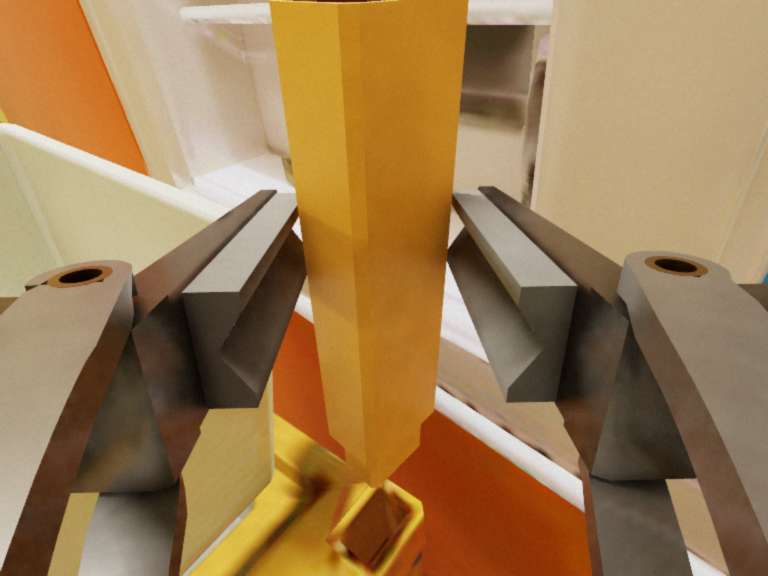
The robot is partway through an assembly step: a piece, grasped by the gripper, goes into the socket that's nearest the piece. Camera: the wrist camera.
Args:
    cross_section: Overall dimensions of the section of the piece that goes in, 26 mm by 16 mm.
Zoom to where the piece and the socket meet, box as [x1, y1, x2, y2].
[220, 186, 610, 576]
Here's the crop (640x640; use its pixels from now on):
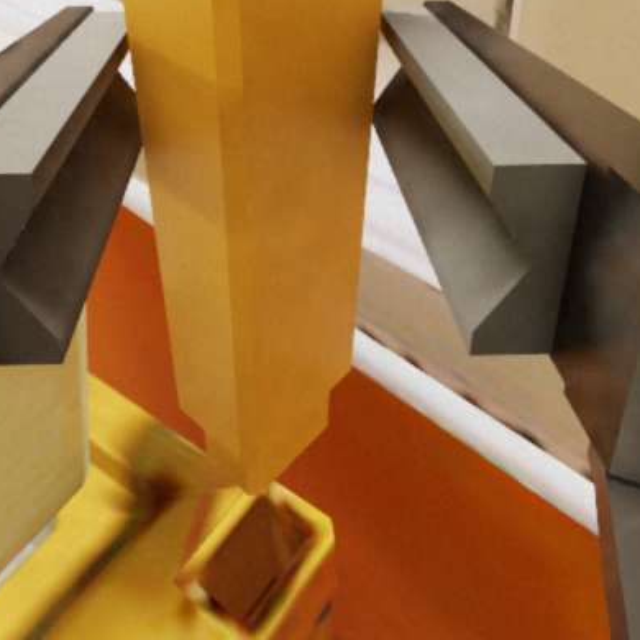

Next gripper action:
Swing the piece's top 4 degrees to the left, pivoting on its lower end. Turn it 5 degrees anticlockwise, as seen from its top. Shift the piece 8 mm to the left and 7 mm toward the viewer. Then push it straight in.
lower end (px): [268, 437]
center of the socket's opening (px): [253, 553]
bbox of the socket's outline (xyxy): [190, 491, 314, 625]
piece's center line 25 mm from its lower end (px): [267, 365]
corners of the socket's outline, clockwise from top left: [260, 491], [314, 528], [245, 625], [190, 579]
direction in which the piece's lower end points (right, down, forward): [0.01, 0.81, 0.59]
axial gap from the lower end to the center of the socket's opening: 34 mm
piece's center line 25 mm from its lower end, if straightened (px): [257, 364]
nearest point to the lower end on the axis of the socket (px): [237, 474]
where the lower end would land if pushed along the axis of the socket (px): [280, 517]
